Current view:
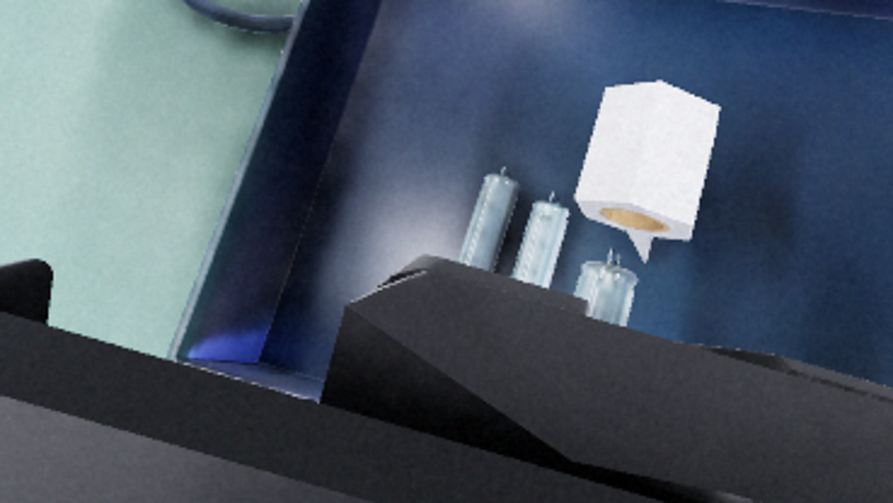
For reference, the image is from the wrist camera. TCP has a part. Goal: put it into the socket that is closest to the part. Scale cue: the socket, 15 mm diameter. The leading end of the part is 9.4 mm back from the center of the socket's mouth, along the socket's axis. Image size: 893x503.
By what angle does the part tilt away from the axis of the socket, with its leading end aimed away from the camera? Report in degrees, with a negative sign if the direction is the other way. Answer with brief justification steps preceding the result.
If it were straight, the part would be seen about 80° from end-on
It's seen about 81° from end-on
Its back end leans 81 - 80 = 1° farther from the camera, so its leading end points closer to the camera
So: -1
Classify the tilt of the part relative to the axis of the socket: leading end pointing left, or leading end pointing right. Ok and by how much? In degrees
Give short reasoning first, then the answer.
Leading end at [615, 251]
10 mm back along its center line: [604, 291]
If it were straight, that would be at [605, 291]
The difference has a component of 0.1 px left
At about 4.22 px/mm, that's 0.1 / 4.22 = 0.0 mm
Its back end leans asin(0.0 / 10) = 0° that way
So: 0°
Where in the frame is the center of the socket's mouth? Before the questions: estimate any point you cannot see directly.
[633, 220]
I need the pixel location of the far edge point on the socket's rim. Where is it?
[631, 226]
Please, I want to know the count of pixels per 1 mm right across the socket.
4.0
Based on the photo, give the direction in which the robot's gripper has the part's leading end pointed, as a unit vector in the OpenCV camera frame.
[0.27, -0.95, 0.18]
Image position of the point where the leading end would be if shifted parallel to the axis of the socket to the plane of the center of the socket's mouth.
[625, 214]
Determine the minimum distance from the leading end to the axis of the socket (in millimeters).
4.4 mm
